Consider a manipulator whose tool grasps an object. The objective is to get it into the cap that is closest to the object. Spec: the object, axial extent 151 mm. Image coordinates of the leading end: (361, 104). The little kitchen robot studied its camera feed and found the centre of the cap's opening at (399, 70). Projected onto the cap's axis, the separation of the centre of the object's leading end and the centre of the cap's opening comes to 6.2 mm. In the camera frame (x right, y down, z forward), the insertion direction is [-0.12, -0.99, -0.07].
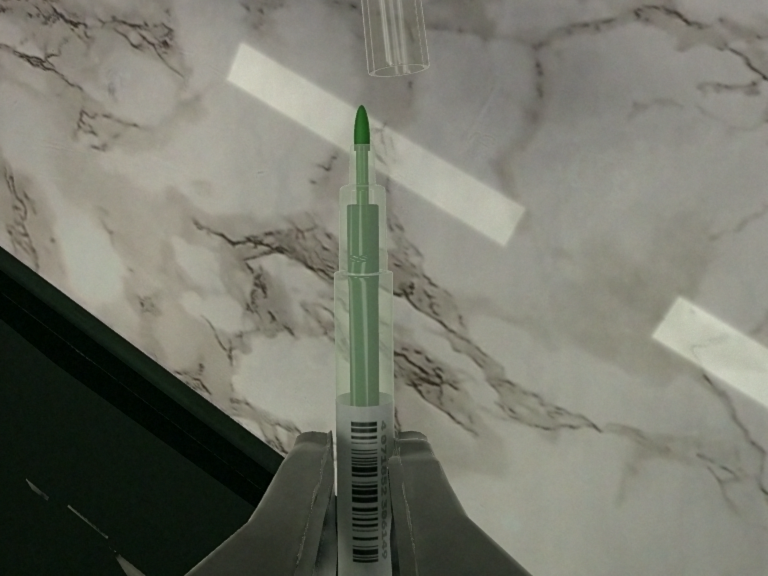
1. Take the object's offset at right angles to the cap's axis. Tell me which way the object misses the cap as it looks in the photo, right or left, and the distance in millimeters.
Left, 6.8 millimeters
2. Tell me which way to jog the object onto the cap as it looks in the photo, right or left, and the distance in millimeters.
Right, 6.8 millimeters
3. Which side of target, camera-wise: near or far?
Near.
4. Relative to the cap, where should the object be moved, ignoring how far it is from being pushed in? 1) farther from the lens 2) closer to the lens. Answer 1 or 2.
1
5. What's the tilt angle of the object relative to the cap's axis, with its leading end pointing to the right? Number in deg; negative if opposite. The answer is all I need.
6.4
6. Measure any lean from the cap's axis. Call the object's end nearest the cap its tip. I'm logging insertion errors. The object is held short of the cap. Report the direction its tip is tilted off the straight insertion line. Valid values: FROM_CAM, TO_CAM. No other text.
TO_CAM
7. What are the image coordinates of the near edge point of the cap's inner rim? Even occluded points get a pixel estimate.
(399, 65)
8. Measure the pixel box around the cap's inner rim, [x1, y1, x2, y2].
[374, 64, 423, 75]
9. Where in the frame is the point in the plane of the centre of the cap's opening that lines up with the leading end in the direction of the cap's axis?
(356, 65)
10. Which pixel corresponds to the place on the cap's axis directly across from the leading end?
(403, 107)
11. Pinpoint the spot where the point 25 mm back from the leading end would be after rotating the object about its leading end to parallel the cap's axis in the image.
(380, 260)
